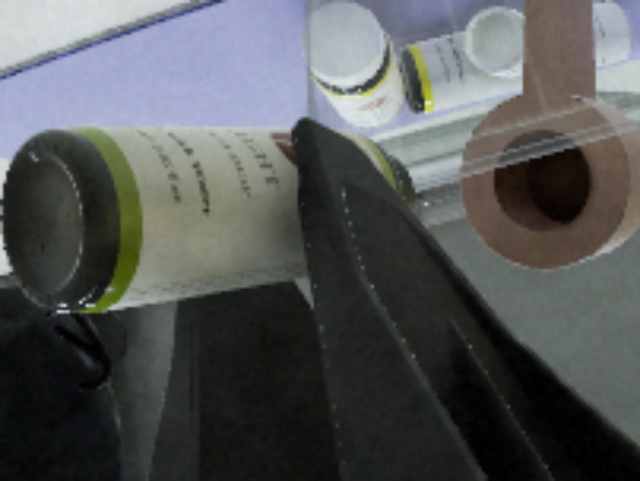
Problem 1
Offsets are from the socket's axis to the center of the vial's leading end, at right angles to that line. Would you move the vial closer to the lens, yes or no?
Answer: Yes
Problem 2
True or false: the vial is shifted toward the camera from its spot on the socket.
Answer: False
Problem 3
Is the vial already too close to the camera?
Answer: No
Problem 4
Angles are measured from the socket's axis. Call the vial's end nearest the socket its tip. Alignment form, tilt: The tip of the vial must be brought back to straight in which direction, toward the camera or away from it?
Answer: The tip must be brought back 7.4° away from the camera.
